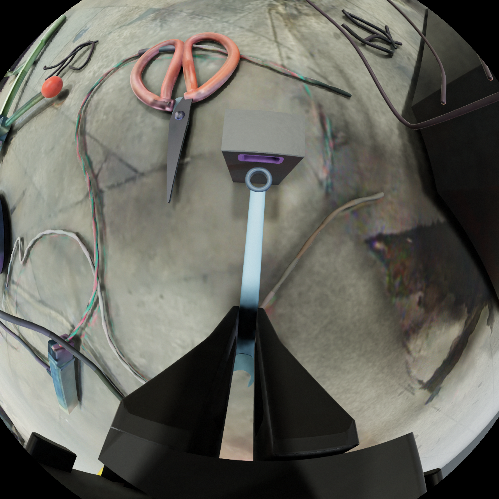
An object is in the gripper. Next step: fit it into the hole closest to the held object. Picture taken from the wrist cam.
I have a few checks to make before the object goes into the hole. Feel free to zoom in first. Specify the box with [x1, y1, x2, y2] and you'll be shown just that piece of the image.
[190, 140, 320, 270]
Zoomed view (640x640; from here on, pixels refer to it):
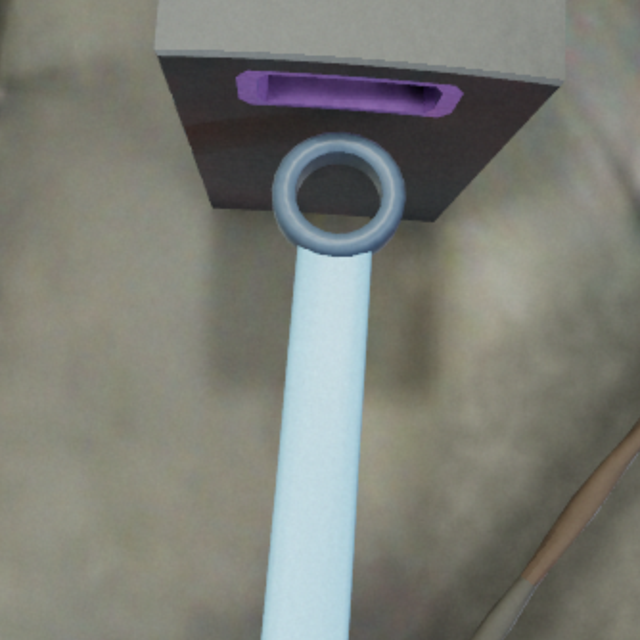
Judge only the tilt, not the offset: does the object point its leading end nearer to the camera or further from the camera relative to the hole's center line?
Further
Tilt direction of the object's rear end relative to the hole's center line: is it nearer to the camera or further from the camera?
Nearer
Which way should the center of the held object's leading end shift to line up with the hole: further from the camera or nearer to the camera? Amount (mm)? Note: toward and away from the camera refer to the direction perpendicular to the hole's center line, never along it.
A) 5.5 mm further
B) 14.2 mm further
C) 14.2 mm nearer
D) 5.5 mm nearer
D
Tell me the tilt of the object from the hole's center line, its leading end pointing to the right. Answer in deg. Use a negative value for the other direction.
1
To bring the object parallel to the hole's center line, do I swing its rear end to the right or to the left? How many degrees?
Right, 1°
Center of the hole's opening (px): (347, 94)
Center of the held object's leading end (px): (343, 137)
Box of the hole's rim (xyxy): [255, 74, 445, 114]
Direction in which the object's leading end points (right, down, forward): [0.08, -1.00, -0.04]
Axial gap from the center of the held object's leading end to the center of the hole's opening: 3.2 mm
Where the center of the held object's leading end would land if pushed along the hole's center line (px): (344, 108)
